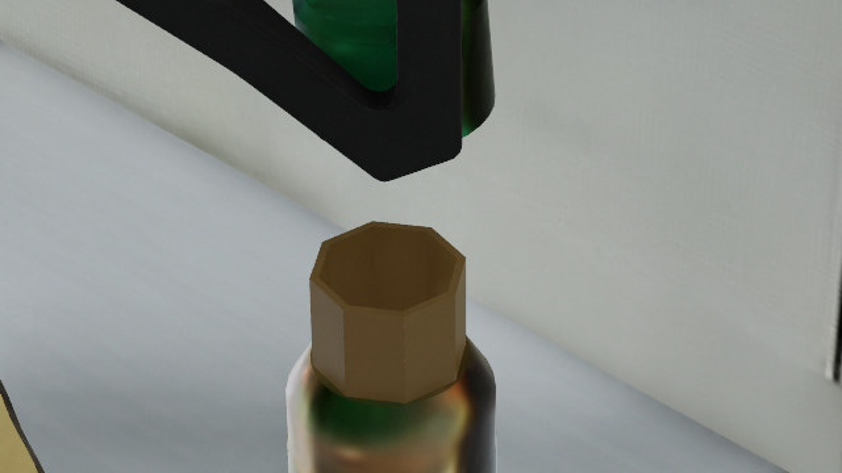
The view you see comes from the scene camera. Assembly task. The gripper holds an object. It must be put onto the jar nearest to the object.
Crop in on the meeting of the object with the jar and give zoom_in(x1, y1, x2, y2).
zoom_in(200, 0, 670, 470)
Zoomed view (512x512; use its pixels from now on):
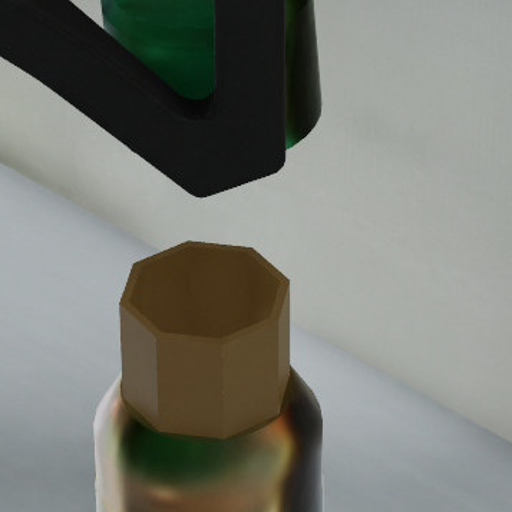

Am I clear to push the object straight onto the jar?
No. Tilt the object's tail end 3.2° to the right and 3.8° nearer to the camera, pivoting on its bottom. Shift the object 2.9 mm to the left and 3.4 mm nearer to the camera. Then guide it straight on.

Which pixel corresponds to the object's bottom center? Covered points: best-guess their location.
[218, 112]

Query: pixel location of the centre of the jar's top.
[204, 291]

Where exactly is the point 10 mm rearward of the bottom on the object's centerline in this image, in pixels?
[213, 55]

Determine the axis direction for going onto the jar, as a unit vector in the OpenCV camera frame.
[0.02, 0.79, 0.61]

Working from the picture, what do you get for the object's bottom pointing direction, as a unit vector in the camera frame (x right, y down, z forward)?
[0.08, 0.83, 0.55]

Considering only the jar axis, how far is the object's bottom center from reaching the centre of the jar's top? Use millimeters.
31.2 mm

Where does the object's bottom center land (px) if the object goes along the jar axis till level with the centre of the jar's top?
[222, 277]

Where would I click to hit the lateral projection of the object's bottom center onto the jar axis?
[199, 126]

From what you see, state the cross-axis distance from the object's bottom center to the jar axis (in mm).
4.5
